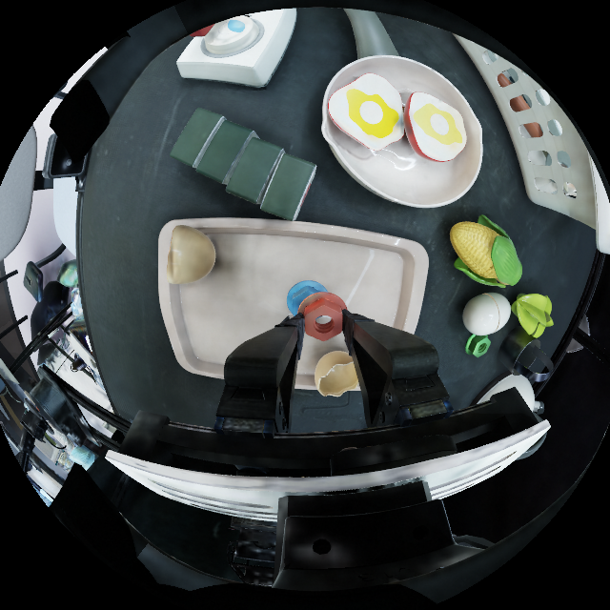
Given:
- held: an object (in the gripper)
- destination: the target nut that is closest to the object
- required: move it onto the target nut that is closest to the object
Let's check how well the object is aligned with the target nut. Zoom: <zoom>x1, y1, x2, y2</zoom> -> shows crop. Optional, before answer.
<zoom>260, 260, 370, 370</zoom>
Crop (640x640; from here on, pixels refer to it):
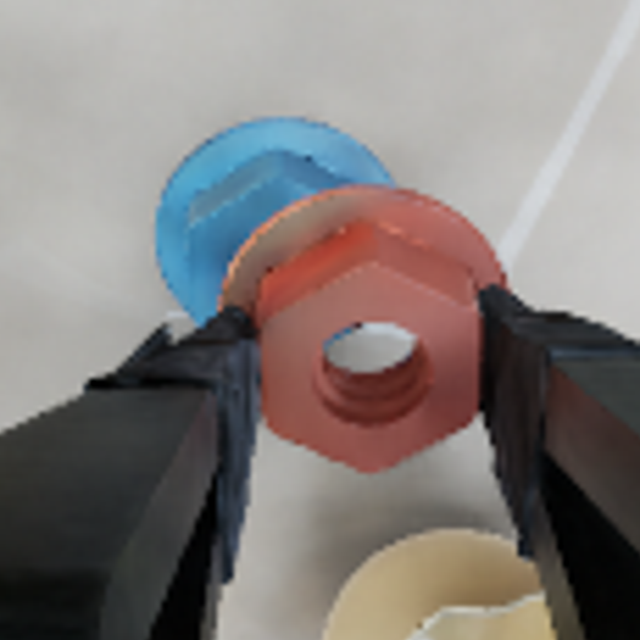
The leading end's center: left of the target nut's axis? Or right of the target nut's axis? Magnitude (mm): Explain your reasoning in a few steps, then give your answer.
Leading end at (365, 317), target nut at (281, 276)
Gap along the axis ≈ 14.9 mm
Pushed straight on, it lands at (357, 264)
Its miss has a component of 76.2 px right
Scale that way ≈ 7.87 px/mm
Offset = 76.2 / 7.87 = 9.7 mm
Answer: Right, 9.7 mm
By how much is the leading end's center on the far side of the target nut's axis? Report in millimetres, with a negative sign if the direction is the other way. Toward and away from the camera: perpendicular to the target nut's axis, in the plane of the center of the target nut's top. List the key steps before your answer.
Leading end at (365, 317), target nut at (281, 276)
Gap along the axis ≈ 14.9 mm
Pushed straight on, it lands at (357, 264)
Its miss has a component of 5.4 px towards the camera
Scale that way ≈ 7.14 px/mm
Offset = 5.4 / 7.14 = 0.8 mm
Answer: -0.8
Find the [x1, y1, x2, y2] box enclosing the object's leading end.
[218, 181, 510, 439]
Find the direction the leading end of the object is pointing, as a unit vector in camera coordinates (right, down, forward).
[0.02, -0.44, 0.90]
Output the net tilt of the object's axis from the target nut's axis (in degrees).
2 deg
